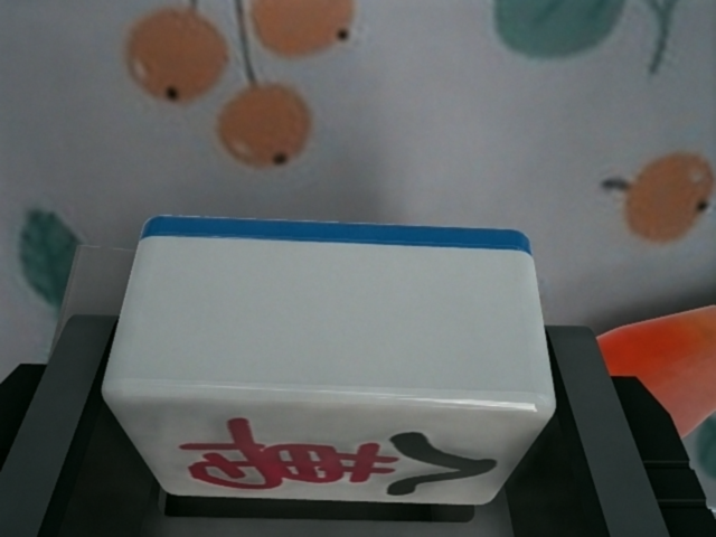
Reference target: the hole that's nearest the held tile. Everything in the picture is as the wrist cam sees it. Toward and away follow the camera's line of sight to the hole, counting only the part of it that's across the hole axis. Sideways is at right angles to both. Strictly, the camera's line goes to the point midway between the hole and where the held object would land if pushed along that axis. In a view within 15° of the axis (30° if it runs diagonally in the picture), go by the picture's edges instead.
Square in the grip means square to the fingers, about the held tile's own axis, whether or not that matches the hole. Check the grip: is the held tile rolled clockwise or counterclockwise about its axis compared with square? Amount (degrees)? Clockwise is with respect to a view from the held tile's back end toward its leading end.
1.0 degrees clockwise

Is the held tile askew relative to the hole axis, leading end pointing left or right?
right

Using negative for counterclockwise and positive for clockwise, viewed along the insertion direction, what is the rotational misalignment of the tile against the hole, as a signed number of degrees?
+3.2°

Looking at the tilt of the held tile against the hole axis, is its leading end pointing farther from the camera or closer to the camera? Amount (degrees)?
4.9 degrees farther

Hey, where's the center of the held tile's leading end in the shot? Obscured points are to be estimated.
(332, 424)

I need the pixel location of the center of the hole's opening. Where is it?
(323, 439)

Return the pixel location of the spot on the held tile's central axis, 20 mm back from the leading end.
(333, 358)

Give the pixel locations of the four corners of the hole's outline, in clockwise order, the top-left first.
(176, 359), (456, 377), (476, 522), (156, 516)

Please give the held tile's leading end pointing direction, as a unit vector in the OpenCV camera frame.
[-0.04, 0.57, 0.82]

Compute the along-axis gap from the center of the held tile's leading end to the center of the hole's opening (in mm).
6.4

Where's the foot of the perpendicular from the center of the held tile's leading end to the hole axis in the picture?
(331, 422)

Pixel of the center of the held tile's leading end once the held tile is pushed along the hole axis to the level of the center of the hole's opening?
(324, 440)
